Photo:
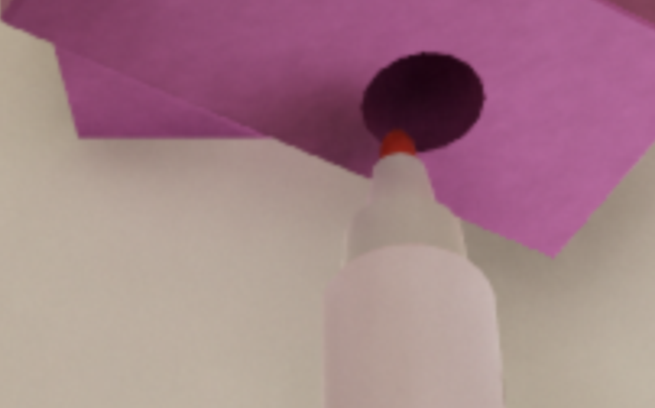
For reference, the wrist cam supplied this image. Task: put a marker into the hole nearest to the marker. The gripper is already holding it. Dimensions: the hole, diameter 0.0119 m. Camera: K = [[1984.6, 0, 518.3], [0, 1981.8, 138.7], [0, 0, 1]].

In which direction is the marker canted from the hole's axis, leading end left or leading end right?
right
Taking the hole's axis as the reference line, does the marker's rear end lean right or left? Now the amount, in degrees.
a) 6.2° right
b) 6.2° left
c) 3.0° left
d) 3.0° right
b
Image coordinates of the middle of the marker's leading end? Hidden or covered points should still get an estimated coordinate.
[396, 132]
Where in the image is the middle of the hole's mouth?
[423, 103]
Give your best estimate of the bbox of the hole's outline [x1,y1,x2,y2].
[362, 52, 483, 151]
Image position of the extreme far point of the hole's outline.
[434, 150]
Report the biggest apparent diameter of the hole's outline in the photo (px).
125 px
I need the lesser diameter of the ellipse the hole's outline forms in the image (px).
97 px
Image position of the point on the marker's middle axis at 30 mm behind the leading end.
[410, 361]
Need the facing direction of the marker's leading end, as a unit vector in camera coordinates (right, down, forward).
[-0.09, -0.64, 0.76]
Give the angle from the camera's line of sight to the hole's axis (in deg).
38.1°
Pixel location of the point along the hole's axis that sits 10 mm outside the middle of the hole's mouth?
[440, 167]
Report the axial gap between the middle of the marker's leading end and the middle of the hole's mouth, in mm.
4 mm
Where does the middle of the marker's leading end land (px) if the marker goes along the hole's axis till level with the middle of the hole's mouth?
[391, 109]
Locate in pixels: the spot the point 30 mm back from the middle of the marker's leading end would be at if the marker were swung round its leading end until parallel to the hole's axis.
[448, 351]
